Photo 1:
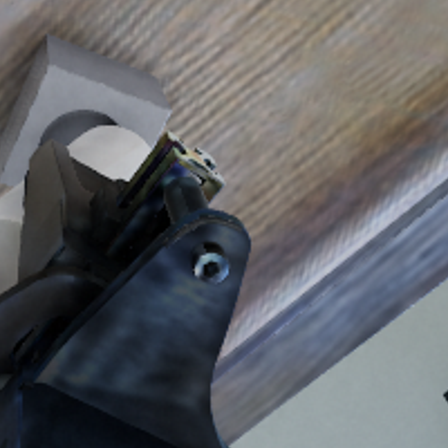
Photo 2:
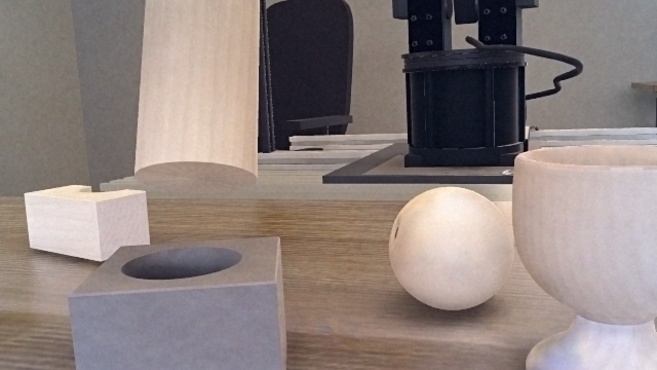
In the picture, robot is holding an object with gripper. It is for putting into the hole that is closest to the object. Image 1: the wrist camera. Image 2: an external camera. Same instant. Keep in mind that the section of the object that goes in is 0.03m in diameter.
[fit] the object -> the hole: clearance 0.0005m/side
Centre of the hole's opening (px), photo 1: [82, 150]
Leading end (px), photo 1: [111, 171]
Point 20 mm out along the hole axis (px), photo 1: [87, 178]
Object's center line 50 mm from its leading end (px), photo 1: [65, 222]
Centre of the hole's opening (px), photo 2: [182, 262]
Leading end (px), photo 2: [196, 179]
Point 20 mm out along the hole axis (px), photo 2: [176, 187]
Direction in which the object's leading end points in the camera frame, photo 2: [0.02, 0.97, -0.25]
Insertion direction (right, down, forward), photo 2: [0.05, 0.99, 0.15]
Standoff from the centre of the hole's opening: 22.5 mm
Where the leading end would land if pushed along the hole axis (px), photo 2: [204, 266]
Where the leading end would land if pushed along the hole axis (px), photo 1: [104, 141]

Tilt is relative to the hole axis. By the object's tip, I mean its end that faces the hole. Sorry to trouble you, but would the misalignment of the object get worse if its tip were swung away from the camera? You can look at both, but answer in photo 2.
No

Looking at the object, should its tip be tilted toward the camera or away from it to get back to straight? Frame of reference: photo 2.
away

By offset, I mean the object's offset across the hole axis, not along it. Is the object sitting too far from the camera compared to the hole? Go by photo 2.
No

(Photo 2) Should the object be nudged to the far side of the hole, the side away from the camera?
Yes

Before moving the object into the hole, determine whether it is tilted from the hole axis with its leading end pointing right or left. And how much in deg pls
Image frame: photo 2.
Left, 7°

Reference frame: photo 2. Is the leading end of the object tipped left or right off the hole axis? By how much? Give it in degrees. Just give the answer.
Left, 7°

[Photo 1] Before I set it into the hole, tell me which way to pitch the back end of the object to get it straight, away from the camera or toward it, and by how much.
Away from the camera by 16°

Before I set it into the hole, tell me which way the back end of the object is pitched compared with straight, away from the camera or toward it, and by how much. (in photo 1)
Toward the camera by 16°
